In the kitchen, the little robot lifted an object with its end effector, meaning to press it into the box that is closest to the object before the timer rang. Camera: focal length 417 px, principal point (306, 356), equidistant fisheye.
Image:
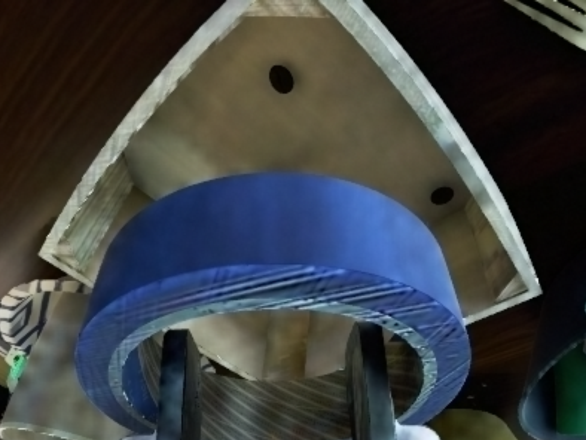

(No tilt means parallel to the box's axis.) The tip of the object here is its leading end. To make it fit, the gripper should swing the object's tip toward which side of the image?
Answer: Right

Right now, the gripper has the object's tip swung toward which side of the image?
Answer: Left

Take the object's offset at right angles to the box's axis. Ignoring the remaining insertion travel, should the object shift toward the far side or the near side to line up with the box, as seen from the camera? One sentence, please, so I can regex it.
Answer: It should shift toward the far side.

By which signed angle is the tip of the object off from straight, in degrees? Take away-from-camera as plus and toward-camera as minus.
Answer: -2°

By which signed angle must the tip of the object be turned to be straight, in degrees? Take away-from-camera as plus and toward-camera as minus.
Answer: +2°
